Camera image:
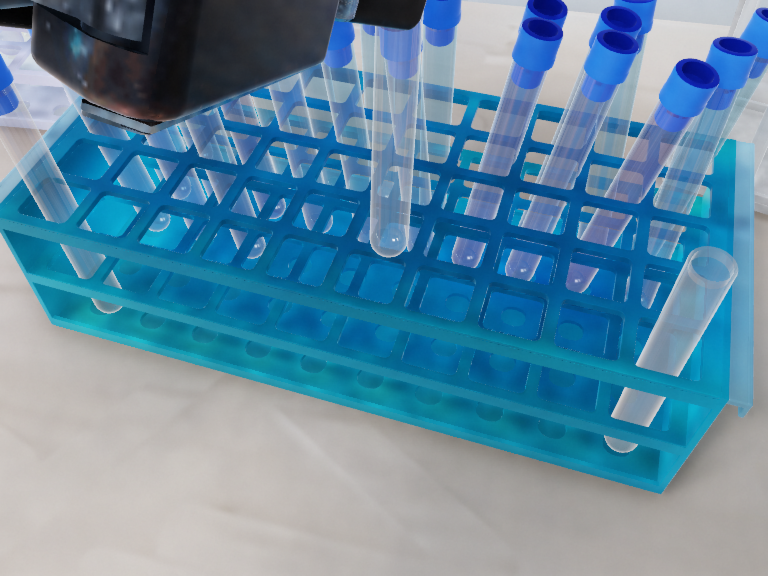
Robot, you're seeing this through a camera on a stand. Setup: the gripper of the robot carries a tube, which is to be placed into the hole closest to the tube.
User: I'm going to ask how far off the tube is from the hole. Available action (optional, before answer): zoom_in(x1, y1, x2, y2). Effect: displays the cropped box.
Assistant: zoom_in(290, 100, 490, 300)
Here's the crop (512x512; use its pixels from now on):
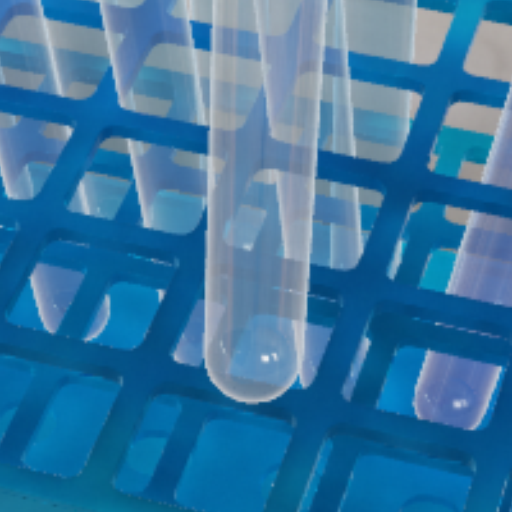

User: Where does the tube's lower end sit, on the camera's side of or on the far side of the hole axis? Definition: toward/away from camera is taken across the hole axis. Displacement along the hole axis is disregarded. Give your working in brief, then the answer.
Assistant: Lower end at (251, 392), hole at (205, 449)
Gap along the axis ≈ 5.9 mm
Pushed straight in, it lands at (251, 424)
Its miss has a component of 24.2 px away from the camera
Scale that way ≈ 6.28 px/mm
Offset = 24.2 / 6.28 = 3.9 mm
Answer: far side

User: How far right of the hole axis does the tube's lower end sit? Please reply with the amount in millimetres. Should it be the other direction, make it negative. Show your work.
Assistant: Lower end at (251, 392), hole at (205, 449)
Gap along the axis ≈ 5.9 mm
Pushed straight in, it lands at (251, 424)
Its miss has a component of 47.1 px right
Scale that way ≈ 8.19 px/mm
Offset = 47.1 / 8.19 = 5.8 mm
Answer: 5.8

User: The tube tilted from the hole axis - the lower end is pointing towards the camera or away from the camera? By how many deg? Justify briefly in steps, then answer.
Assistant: If it were straight, the tube would be seen about 41° from end-on
It's seen about 53° from end-on
Its tail end leans 53 - 41 = 12° away from the camera, so its lower end points towards the camera
Answer: 12° towards

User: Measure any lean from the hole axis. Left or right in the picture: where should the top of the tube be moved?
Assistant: Left
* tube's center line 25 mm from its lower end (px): (259, 215)
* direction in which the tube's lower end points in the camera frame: [-0.03, 0.76, 0.64]
